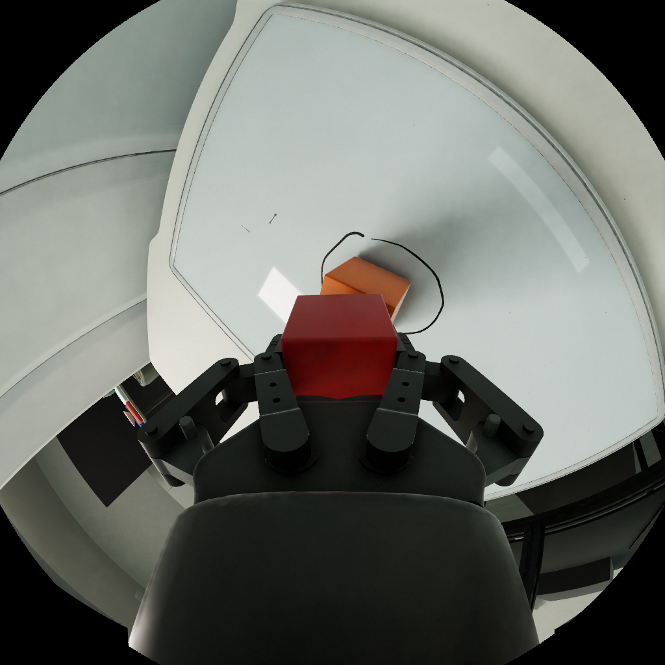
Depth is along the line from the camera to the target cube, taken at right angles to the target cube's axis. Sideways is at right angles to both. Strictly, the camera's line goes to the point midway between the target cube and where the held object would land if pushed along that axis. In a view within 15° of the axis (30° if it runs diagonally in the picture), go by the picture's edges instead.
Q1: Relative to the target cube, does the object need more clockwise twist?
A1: Yes.
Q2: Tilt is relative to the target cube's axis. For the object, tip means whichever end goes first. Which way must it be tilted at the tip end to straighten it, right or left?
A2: right
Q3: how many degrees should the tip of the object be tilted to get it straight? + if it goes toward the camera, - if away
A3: +17°
